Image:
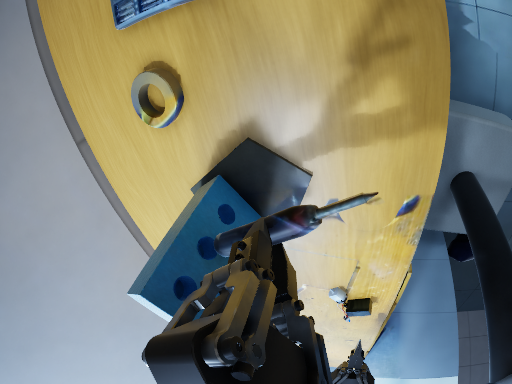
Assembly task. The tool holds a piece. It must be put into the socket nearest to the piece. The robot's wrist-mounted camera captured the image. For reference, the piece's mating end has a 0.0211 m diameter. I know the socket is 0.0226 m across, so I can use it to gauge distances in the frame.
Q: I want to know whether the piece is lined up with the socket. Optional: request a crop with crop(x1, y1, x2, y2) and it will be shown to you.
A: crop(170, 190, 300, 320)
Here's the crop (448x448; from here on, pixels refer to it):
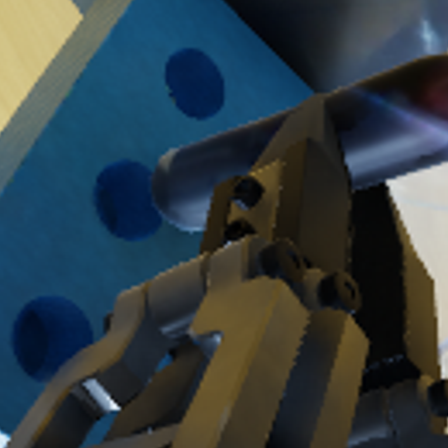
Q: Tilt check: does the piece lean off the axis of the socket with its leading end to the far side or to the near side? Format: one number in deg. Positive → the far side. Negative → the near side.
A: -6
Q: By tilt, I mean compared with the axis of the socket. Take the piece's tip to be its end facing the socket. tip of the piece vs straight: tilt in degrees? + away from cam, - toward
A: -6°
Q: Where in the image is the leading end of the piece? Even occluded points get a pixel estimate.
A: [174, 193]
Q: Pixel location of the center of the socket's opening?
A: [130, 200]
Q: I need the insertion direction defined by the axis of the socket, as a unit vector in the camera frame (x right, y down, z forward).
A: [-0.69, 0.35, 0.63]
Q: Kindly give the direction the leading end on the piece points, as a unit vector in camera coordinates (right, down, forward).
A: [-0.76, 0.35, 0.55]
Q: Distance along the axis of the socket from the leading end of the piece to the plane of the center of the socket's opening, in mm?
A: 19.5 mm
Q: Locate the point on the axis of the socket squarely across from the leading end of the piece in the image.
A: [172, 186]
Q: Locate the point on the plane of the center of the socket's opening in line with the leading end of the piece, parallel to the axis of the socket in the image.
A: [132, 206]
